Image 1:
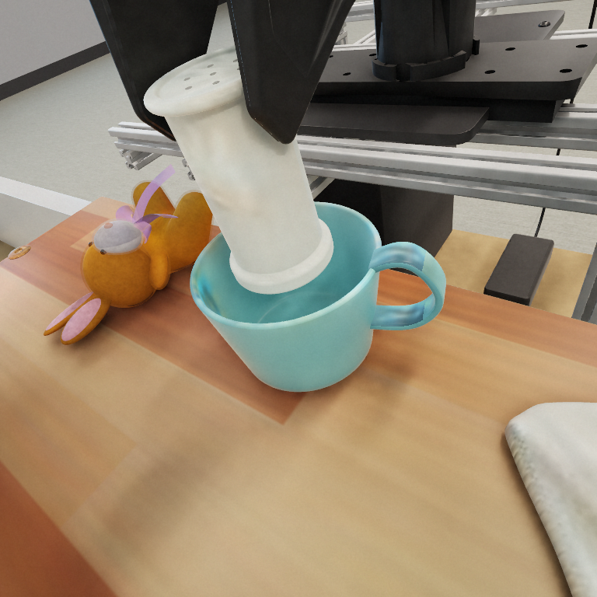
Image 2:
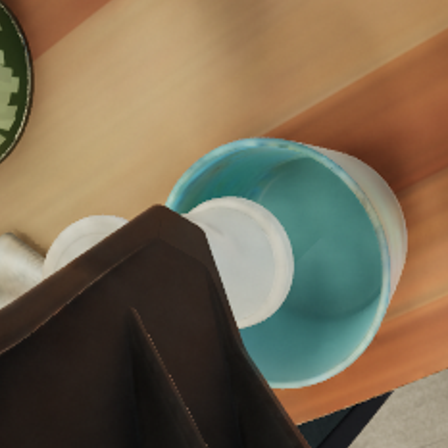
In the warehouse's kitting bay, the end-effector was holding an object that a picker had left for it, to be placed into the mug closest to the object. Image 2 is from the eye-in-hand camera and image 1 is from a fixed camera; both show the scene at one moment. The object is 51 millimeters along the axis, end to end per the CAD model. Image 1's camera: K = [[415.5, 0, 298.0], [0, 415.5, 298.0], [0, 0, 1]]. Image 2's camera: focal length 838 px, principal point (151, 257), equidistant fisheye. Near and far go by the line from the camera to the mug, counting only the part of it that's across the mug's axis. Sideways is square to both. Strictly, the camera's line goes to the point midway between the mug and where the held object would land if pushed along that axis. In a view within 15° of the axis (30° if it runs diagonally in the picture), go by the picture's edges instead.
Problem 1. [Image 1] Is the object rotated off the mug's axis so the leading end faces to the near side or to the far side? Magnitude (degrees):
far side, 2°

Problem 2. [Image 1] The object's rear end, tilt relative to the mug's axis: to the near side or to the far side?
near side

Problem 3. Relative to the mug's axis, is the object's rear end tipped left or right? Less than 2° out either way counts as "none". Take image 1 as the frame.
left

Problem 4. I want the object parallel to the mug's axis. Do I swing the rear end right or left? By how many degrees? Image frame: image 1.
right, 3°

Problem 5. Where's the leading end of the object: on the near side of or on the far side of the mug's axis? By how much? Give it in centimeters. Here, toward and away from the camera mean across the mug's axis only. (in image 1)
near side, 0.61 cm

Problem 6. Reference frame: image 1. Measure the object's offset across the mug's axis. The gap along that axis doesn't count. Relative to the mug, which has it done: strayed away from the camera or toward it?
toward
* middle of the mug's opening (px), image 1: (282, 254)
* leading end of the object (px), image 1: (283, 257)
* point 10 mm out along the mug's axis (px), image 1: (274, 227)
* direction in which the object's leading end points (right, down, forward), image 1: [0.26, 0.67, 0.70]
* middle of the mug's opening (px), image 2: (265, 267)
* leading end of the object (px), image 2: (235, 261)
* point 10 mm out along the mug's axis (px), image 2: (246, 276)
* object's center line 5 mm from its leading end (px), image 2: (225, 264)
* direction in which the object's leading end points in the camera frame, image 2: [0.54, -0.13, 0.83]
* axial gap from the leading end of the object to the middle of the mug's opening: 0.32 cm
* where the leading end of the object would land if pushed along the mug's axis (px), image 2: (241, 258)
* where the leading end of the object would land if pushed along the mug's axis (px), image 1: (286, 266)
